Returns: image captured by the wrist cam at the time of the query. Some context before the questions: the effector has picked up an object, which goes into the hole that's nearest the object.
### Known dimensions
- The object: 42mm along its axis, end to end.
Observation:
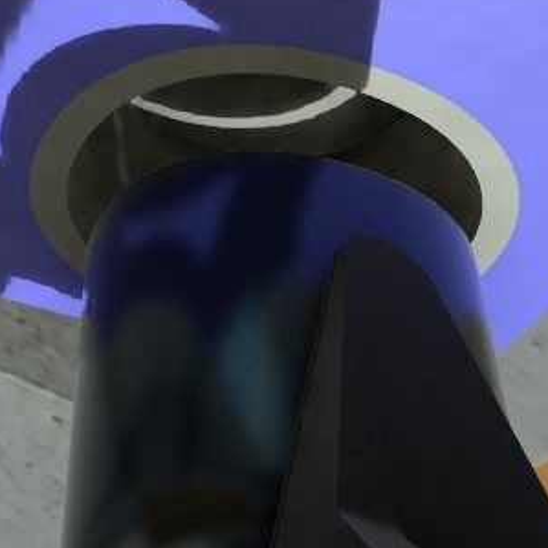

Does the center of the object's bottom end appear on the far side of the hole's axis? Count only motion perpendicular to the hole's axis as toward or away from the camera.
Yes
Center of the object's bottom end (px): (281, 271)
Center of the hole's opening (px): (274, 213)
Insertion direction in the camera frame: [0.01, -0.72, 0.70]
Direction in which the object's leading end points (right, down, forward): [0.01, -0.71, 0.71]
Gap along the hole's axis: 5.8 mm
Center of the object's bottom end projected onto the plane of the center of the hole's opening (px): (278, 225)
